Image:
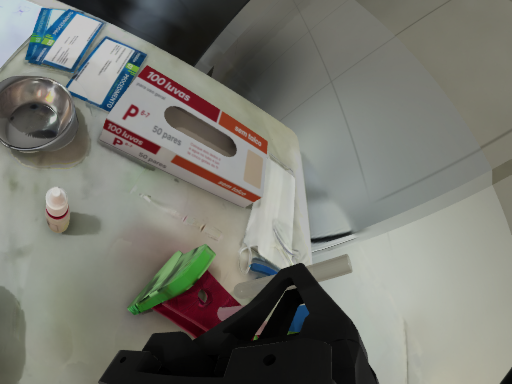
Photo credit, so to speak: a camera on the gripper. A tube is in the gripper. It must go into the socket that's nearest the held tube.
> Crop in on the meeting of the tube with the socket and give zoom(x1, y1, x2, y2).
zoom(180, 250, 280, 350)
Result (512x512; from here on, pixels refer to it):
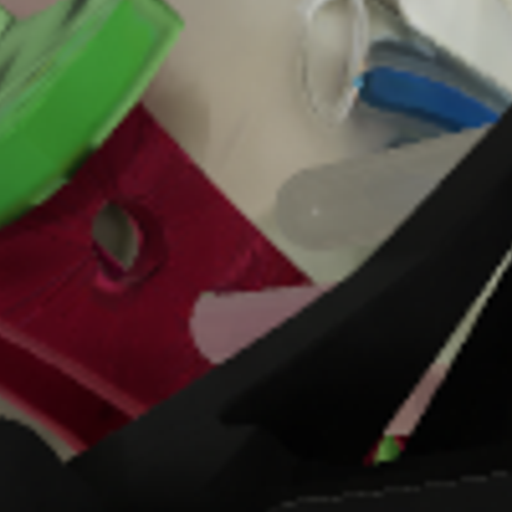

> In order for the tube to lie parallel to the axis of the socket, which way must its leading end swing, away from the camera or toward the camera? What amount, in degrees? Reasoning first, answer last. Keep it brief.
If it were straight, the tube would be seen about 36° from end-on
It's seen about 56° from end-on
Its rear end leans 56 - 36 = 20° away from the camera, so its leading end points toward the camera
Answer: 20 degrees away

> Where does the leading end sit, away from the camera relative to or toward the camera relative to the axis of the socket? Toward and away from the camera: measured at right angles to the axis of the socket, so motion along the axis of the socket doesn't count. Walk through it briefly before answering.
Leading end at (282, 216), socket at (130, 238)
Gap along the axis ≈ 31.3 mm
Pushed straight in, it lands at (158, 235)
Its miss has a component of 27.9 px away from the camera
Scale that way ≈ 5.84 px/mm
Offset = 27.9 / 5.84 = 4.8 mm
Answer: away
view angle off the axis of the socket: 30 degrees
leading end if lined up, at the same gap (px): (252, 221)
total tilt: 19 degrees
